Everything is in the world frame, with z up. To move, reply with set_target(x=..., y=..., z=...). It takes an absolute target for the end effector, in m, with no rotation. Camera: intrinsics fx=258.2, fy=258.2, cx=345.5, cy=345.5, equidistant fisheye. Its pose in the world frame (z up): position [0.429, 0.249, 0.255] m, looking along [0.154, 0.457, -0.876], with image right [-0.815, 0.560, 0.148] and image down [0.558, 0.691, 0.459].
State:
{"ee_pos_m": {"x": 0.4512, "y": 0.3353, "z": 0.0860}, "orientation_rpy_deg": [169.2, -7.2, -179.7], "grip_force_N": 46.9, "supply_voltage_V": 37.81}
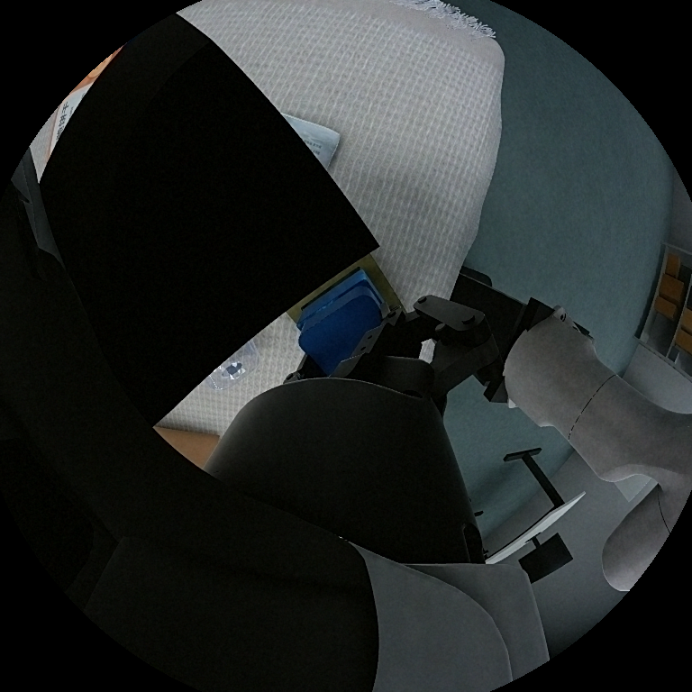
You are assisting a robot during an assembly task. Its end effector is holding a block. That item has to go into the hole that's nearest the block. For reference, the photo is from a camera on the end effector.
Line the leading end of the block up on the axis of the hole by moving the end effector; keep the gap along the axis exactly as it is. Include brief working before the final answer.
Now at {"x": 0.4512, "y": 0.3353, "z": 0.0860}
Move by {"x": 0.0010, "y": -0.0002, "z": 0.0000}
x: 0.4512 + 0.0010 = 0.4522
y: 0.3353 - 0.0002 = 0.3351
z: 0.0860 + 0.0000 = 0.0860
=> set_target(x=0.4522, y=0.3351, z=0.0860)
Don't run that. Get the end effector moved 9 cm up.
set_target(x=0.4512, y=0.3353, z=0.1760)
